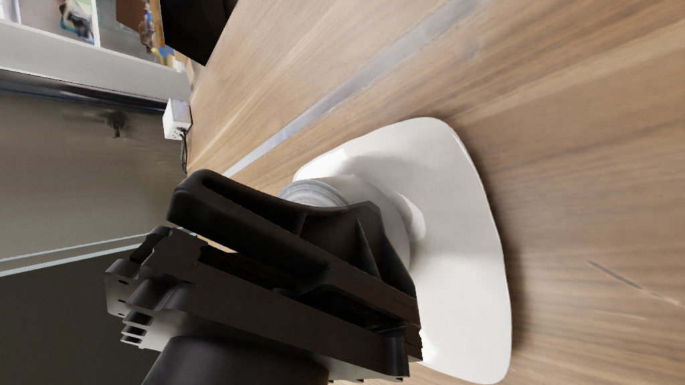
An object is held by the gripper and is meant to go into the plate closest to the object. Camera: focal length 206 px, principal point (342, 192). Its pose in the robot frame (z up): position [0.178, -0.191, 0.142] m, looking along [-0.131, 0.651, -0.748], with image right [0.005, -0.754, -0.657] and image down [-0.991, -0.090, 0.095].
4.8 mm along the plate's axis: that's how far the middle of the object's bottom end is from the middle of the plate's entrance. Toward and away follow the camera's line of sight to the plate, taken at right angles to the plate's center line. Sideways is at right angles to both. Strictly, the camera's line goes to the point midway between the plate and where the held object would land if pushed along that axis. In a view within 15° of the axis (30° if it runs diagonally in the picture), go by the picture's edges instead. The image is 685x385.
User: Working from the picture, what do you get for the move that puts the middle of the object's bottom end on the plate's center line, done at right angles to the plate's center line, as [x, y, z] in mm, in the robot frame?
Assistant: [-1.1, -23.9, 0.0]

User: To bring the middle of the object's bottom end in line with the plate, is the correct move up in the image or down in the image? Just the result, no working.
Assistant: Down

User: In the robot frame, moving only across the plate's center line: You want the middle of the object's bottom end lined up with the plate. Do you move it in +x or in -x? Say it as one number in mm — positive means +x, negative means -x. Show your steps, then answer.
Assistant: Move down in the image ≈ 13.8 mm, along [-0.84, -0.54, 0.00]
Move away from the camera ≈ -19.5 mm, along [-0.54, 0.84, 0.00]
x: 13.8 × -0.84 + -19.5 × -0.54 = -1.1 mm
Answer: -1.1

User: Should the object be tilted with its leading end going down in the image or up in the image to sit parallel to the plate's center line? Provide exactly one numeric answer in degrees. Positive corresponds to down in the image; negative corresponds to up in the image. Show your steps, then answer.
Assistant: Leading end at (346, 239)
10 mm back along its center line: (341, 242)
If it were straight, that would be at (340, 241)
The difference has a component of 0.6 px down in the image
At about 1.0 px/mm, that's 0.6 / 1.0 = 0.6 mm
Its back end leans asin(0.6 / 10) = 3° that way, so its leading end points up in the image
Answer: 3

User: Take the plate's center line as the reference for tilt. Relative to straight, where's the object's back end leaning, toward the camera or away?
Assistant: It's leaning toward the camera.

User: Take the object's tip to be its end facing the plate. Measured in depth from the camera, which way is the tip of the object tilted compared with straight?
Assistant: Away from the camera

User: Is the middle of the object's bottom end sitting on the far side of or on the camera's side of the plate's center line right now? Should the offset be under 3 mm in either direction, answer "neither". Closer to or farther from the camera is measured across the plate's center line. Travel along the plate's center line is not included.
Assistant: Far side

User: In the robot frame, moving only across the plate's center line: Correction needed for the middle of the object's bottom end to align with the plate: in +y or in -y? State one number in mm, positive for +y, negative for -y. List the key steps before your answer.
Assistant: Move down in the image ≈ 13.8 mm, along [-0.84, -0.54, 0.00]
Move away from the camera ≈ -19.5 mm, along [-0.54, 0.84, 0.00]
y: 13.8 × -0.54 + -19.5 × 0.84 = -23.8 mm
Answer: -23.8

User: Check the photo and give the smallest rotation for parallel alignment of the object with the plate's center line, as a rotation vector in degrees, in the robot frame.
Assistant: [-3, 2, 0]
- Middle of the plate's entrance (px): (368, 244)
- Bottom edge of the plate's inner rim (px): (419, 356)
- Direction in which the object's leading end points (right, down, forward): [0.61, -0.13, 0.78]
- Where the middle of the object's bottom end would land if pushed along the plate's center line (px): (349, 238)
